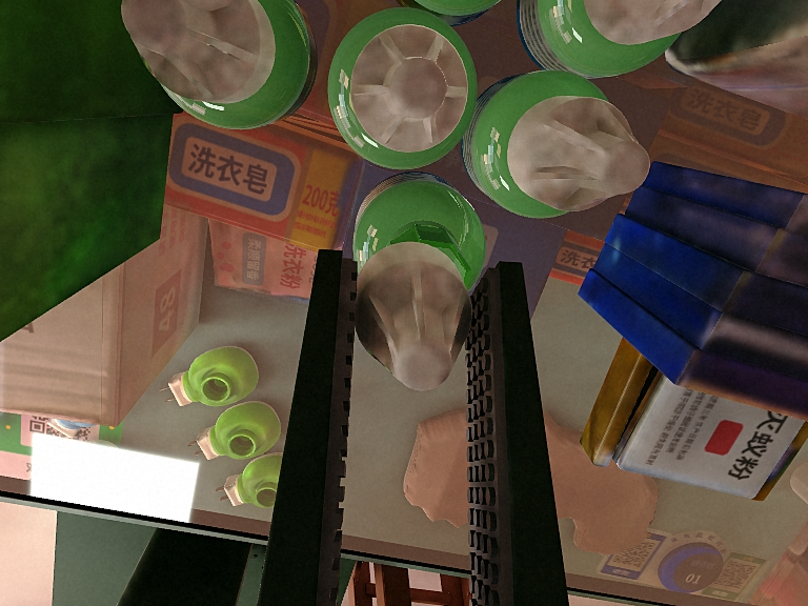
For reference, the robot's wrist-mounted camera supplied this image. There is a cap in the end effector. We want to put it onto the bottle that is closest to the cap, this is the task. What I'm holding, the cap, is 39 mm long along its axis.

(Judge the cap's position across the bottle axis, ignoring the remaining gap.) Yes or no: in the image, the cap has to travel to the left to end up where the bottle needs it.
No
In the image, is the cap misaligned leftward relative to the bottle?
Yes
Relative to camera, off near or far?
Far
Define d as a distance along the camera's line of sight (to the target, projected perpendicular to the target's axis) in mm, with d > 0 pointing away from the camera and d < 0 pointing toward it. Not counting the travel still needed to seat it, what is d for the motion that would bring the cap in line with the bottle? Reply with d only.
-1
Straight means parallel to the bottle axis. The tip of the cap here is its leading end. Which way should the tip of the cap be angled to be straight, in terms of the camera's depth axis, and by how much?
Toward the camera, 2°
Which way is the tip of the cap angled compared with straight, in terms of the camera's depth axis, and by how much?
Away from the camera, 2°
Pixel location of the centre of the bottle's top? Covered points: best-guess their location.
(429, 279)
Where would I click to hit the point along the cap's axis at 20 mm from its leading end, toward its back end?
(415, 325)
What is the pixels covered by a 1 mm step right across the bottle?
4.0
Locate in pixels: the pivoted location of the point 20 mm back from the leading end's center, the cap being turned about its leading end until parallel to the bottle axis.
(415, 328)
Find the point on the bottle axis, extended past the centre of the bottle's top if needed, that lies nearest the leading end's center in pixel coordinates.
(430, 283)
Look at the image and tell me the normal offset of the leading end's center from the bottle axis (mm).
6
